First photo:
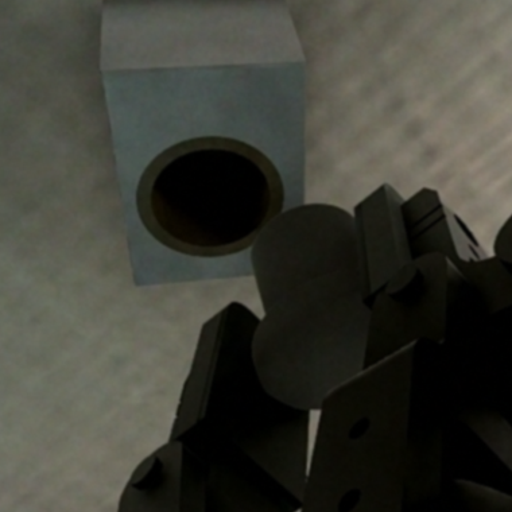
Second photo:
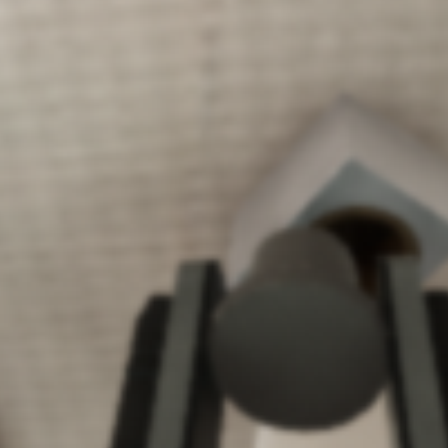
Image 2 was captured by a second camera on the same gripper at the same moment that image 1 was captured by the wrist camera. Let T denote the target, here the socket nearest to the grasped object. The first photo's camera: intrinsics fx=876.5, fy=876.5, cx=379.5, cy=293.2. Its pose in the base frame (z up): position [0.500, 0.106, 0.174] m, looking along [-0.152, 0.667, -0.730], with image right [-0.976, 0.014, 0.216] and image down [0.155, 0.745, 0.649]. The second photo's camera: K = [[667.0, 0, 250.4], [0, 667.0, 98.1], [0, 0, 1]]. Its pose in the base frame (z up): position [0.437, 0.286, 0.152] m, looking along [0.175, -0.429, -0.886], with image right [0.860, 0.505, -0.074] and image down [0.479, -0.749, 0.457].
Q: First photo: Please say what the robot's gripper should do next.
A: Swing the grasped object's back end 5° to the left and 7° nearer to the camera, pivoting on its leading end. Move the grasped object 16 mm to the left and 2 mm nearer to the camera. Then slide it straight in.
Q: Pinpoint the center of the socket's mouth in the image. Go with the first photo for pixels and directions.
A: (211, 199)
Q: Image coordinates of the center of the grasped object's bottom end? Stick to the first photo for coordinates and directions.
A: (305, 243)
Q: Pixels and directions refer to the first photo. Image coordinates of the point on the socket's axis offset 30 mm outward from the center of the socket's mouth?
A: (224, 300)
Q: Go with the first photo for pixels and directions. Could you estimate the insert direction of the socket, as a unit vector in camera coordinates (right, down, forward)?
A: [-0.22, -0.65, 0.73]
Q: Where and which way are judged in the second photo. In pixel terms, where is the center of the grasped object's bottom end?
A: (302, 269)
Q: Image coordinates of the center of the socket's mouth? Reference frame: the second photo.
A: (357, 256)
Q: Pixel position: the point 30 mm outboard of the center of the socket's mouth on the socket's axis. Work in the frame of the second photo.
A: (368, 361)
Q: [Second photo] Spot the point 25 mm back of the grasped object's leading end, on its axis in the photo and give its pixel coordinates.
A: (298, 352)
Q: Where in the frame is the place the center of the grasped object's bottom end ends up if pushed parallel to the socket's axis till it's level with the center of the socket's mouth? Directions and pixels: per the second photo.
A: (303, 220)
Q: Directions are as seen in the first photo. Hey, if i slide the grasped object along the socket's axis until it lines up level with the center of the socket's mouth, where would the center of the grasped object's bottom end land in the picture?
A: (292, 195)
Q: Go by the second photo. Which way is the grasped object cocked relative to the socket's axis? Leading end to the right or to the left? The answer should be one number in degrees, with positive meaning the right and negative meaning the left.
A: 1
